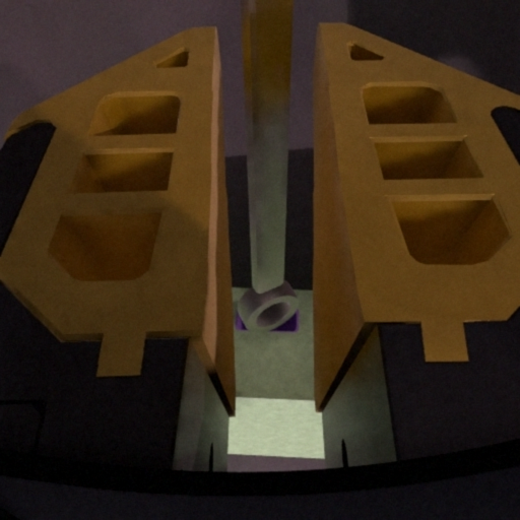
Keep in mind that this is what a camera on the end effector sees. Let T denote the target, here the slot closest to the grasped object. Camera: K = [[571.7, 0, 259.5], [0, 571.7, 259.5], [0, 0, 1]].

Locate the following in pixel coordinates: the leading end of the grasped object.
(268, 320)
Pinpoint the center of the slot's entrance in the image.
(267, 319)
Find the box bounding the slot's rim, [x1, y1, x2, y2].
[237, 306, 296, 331]
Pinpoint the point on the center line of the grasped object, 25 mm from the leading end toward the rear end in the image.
(267, 270)
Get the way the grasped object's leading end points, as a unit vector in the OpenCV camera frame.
[0.01, 0.60, 0.80]
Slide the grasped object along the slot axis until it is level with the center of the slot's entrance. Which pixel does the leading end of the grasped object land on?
(268, 324)
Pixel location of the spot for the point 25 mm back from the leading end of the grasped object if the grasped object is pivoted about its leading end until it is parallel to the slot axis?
(266, 268)
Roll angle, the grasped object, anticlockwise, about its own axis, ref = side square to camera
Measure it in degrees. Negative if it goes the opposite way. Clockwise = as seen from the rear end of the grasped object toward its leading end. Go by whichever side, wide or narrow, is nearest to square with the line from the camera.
+26
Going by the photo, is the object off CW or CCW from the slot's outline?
It's off 29° CCW.
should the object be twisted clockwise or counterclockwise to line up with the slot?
clockwise
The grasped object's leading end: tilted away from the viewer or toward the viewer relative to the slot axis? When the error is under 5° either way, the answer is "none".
none
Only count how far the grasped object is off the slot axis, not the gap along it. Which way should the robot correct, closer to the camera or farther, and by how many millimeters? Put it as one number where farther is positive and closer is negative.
+1.7 mm
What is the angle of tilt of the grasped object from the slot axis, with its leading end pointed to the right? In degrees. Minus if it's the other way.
-1
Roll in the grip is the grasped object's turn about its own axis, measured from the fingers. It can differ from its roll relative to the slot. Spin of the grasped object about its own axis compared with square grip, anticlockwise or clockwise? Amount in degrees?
Anticlockwise, 25°
